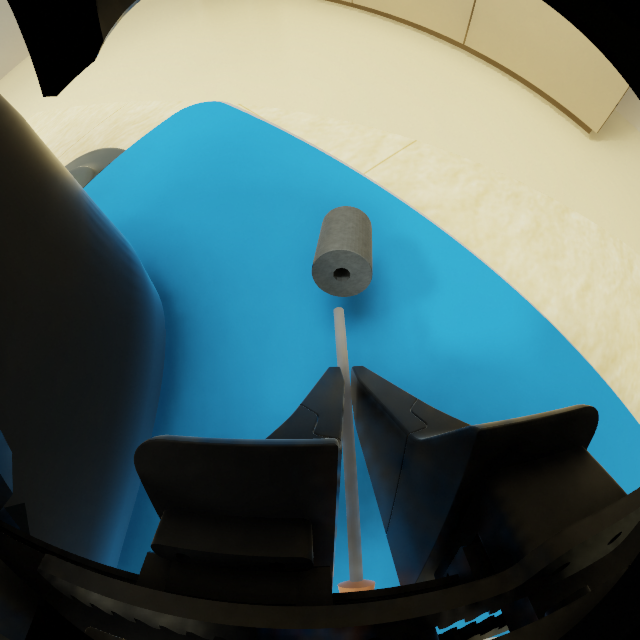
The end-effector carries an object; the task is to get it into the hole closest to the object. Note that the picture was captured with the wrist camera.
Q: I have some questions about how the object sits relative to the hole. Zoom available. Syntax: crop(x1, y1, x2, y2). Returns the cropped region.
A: crop(290, 250, 430, 390)
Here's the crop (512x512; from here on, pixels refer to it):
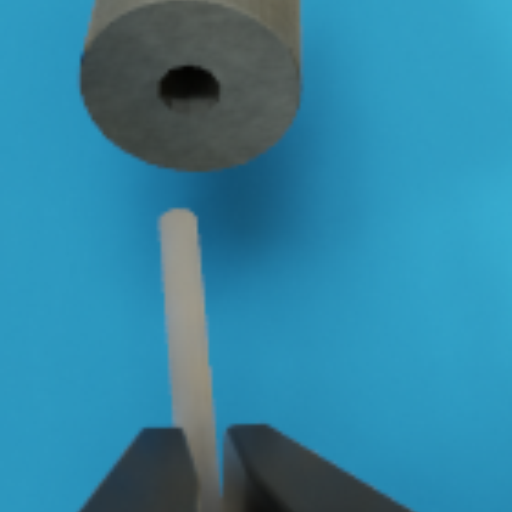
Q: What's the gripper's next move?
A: Swing the object's tail end 9° to the left and 10° nearer to the camera, pivoting on its leading end. Shift the object 0.0043 m nearer to the camera. Then guide it straight in.
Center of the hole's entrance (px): (189, 90)
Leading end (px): (177, 216)
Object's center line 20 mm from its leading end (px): (190, 374)
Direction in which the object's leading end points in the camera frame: [-0.04, -0.84, 0.54]
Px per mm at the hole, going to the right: 8.2
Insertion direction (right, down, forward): [0.12, -0.73, 0.68]
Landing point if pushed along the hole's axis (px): (188, 117)
